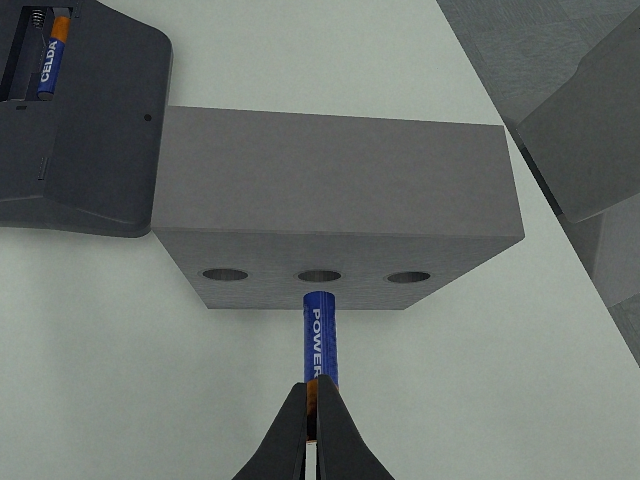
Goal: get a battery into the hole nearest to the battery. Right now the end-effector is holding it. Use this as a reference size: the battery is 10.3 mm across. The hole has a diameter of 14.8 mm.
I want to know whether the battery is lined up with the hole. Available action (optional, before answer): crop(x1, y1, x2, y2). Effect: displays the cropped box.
crop(230, 240, 410, 420)
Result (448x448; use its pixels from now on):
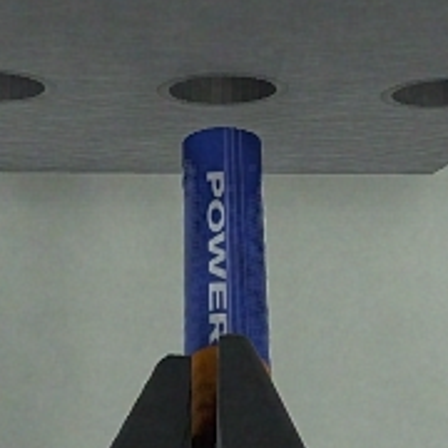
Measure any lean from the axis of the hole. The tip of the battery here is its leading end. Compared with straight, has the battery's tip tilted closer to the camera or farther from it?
Farther from the camera.
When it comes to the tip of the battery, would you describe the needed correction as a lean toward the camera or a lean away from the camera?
Toward
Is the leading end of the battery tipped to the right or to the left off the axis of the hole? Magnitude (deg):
0.5 deg left
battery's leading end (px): (221,138)
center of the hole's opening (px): (222,90)
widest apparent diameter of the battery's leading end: 78 px
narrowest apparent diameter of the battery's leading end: 31 px
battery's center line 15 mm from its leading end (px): (224,250)
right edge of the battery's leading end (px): (260,137)
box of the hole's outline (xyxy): [168, 76, 277, 103]
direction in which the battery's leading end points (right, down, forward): [-0.02, -0.86, 0.51]
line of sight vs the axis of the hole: 75.3 deg
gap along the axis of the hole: 0.0073 m
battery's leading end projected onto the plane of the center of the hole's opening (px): (220,83)
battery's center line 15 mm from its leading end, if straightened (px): (223,255)
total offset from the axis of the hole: 0.0035 m
